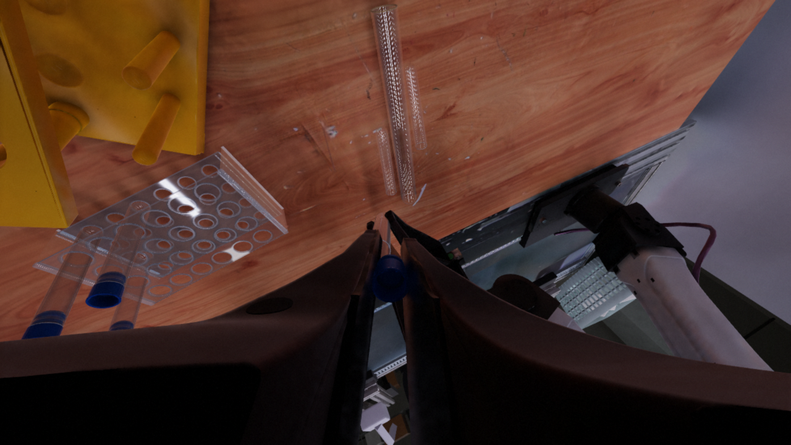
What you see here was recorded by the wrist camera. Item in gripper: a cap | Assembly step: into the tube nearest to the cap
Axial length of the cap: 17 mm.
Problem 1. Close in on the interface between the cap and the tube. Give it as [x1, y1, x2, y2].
[360, 200, 460, 300]
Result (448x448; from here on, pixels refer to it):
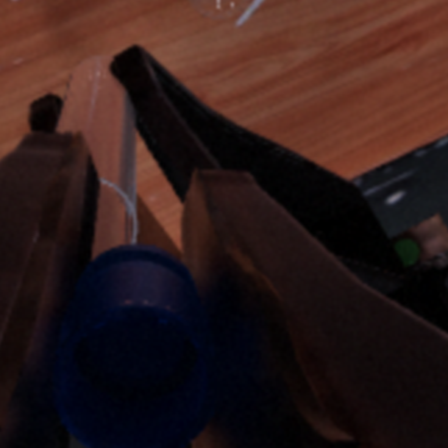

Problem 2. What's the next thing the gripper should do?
Move the cap 0.006 m to the left and 0.003 m further from the camera. Then slide it straight in.

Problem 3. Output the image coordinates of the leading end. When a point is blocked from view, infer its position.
x=136, y=295

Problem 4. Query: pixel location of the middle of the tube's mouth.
x=82, y=226

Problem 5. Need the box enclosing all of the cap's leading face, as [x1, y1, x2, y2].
[75, 237, 196, 350]

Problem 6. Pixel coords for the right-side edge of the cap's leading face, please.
x=197, y=299

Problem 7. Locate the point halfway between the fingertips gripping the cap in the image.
x=138, y=141

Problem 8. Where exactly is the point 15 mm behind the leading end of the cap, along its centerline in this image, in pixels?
x=135, y=374

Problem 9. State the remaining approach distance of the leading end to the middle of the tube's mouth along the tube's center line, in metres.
0.025 m

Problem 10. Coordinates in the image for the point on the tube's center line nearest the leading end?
x=70, y=321

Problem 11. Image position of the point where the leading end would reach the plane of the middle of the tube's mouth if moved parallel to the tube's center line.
x=136, y=204
